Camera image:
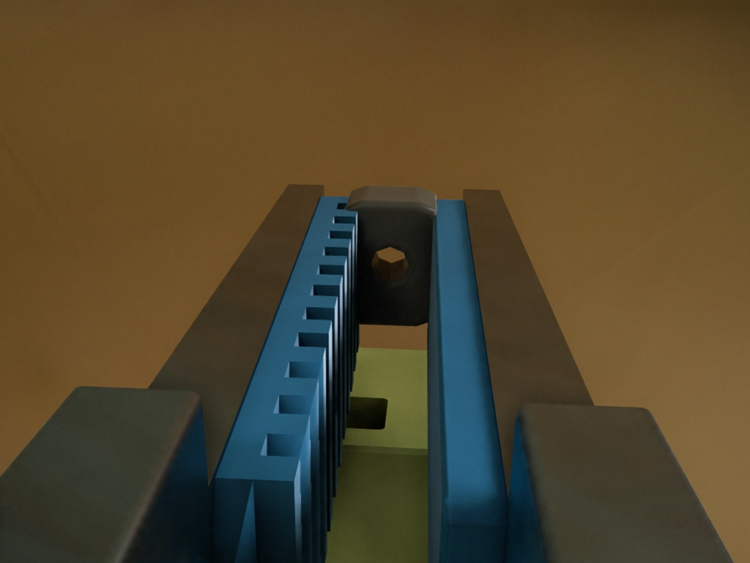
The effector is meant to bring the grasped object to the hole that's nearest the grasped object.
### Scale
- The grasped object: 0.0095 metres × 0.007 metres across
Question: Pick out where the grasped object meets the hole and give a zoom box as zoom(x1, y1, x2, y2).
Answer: zoom(150, 120, 510, 480)
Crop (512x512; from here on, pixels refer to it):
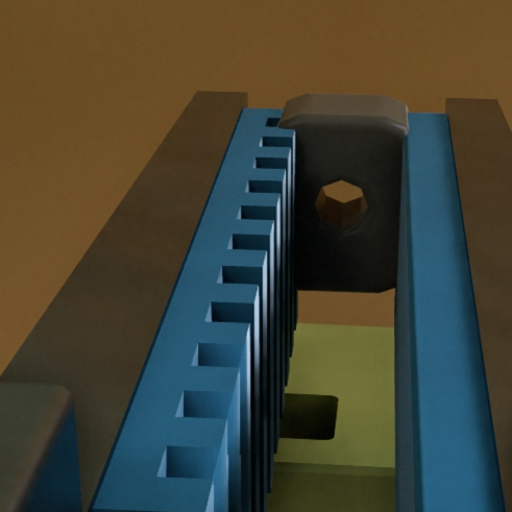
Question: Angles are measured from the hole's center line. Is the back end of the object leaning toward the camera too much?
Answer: Yes
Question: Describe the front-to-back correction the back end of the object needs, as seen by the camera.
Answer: Leaning away from the camera
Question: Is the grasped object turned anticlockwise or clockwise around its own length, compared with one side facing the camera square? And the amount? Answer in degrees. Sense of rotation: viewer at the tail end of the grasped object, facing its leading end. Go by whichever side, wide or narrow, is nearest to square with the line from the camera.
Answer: Clockwise, 2 degrees
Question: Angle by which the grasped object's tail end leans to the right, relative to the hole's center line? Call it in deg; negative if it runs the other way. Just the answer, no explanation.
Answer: -1
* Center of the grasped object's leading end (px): (340, 275)
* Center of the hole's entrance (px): (265, 413)
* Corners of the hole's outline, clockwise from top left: (202, 389), (339, 395), (333, 440), (184, 433)
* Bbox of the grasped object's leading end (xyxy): [272, 255, 405, 297]
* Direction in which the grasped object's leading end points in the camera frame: [-0.02, 0.94, 0.35]
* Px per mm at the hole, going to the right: 13.7
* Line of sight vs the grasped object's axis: 68 degrees
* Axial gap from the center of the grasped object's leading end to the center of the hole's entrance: 10.7 mm
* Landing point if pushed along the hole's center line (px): (336, 414)
